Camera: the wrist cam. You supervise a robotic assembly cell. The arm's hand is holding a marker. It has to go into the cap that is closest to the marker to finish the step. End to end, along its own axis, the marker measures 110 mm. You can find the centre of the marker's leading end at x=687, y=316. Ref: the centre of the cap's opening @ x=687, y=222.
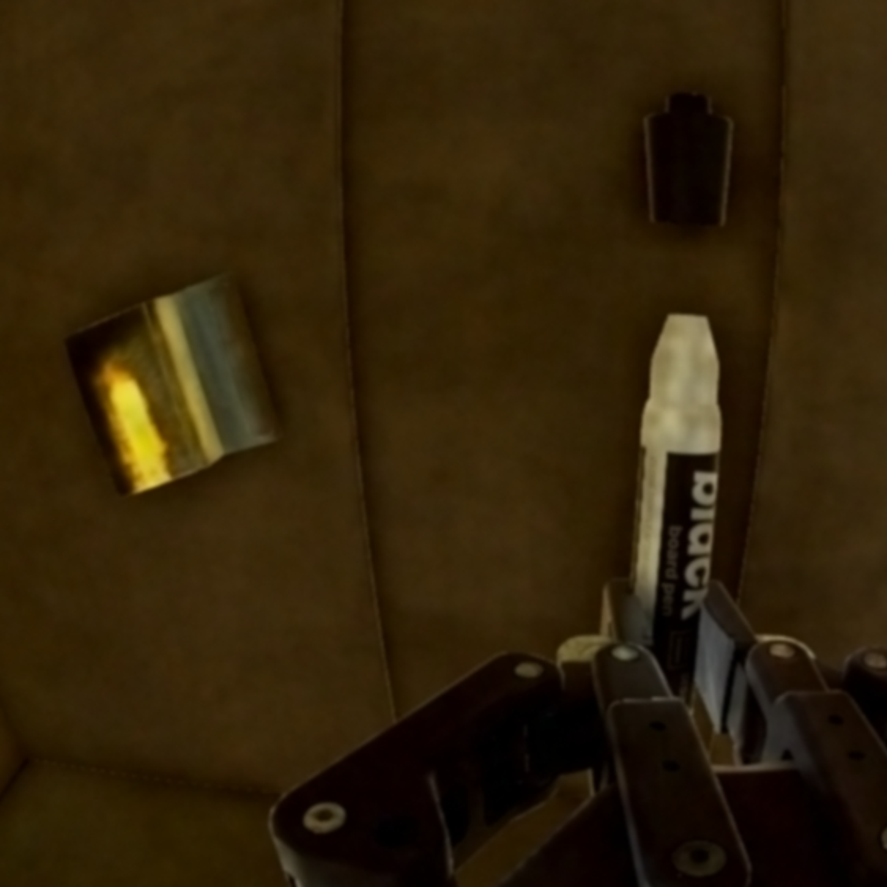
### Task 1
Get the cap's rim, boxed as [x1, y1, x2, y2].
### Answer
[652, 220, 721, 224]
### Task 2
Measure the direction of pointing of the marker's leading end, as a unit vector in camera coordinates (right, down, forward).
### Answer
[0.03, -0.96, -0.29]
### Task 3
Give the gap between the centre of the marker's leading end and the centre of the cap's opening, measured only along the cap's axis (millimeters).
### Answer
20.2 mm
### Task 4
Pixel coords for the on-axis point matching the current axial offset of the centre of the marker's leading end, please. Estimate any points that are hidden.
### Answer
x=684, y=314
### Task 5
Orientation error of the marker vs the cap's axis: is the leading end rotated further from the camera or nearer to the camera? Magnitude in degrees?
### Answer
Further, 10°
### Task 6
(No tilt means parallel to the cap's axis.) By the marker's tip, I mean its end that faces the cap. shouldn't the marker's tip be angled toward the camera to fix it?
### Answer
yes
